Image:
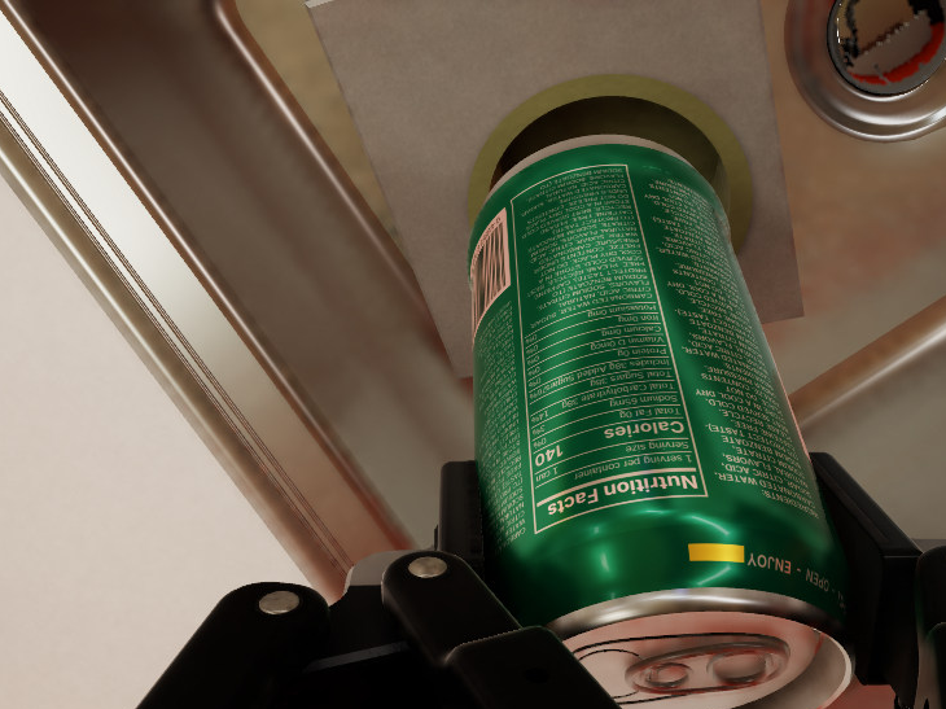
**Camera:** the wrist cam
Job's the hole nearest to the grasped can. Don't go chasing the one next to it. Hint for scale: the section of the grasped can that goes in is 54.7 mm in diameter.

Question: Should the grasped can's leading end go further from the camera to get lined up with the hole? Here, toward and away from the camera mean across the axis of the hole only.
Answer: yes
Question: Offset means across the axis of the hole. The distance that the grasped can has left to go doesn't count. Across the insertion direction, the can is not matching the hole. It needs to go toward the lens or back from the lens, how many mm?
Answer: Back from the lens, 12 mm.
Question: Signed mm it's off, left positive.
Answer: 3 mm
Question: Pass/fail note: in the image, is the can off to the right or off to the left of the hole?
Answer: Off to the left
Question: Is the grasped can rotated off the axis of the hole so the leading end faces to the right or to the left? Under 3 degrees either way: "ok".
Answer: left
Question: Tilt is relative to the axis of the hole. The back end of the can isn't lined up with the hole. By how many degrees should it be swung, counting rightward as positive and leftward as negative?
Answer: -8°
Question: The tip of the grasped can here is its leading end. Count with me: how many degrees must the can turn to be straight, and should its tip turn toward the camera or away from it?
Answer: 10 degrees, away from the camera.
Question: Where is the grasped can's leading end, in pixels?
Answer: (592, 234)
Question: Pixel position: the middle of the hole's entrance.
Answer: (606, 211)
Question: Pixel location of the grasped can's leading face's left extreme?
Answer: (473, 244)
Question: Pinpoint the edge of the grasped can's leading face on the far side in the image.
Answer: (588, 319)
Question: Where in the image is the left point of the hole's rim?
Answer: (487, 211)
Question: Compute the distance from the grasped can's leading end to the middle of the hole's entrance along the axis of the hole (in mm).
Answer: 33
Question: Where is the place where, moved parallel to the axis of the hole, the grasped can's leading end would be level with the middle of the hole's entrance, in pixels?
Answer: (595, 165)
